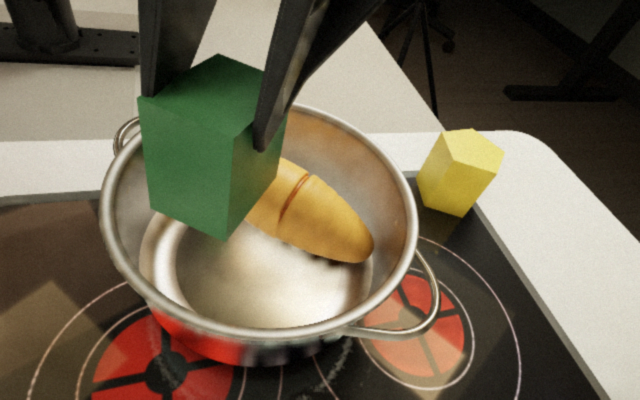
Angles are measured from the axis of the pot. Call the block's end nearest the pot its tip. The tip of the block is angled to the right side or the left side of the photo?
It is angled to the left side.

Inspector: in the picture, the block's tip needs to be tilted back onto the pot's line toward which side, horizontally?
Right

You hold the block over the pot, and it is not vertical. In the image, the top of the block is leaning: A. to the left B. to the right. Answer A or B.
B

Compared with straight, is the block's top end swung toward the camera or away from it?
The top end is swung away from the camera.

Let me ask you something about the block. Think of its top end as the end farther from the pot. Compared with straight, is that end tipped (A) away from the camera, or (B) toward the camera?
A

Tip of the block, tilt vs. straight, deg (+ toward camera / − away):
5°

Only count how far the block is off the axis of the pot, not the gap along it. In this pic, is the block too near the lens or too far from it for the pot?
Too near

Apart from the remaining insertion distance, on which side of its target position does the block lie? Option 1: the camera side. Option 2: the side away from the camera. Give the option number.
1

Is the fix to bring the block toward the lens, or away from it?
Away from the lens, 13.1 mm.

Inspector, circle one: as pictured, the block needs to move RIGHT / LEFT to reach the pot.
Right

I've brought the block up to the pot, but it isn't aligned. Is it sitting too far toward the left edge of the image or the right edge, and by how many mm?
The left edge, 19.2 mm

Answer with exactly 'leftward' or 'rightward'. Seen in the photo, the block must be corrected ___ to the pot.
rightward
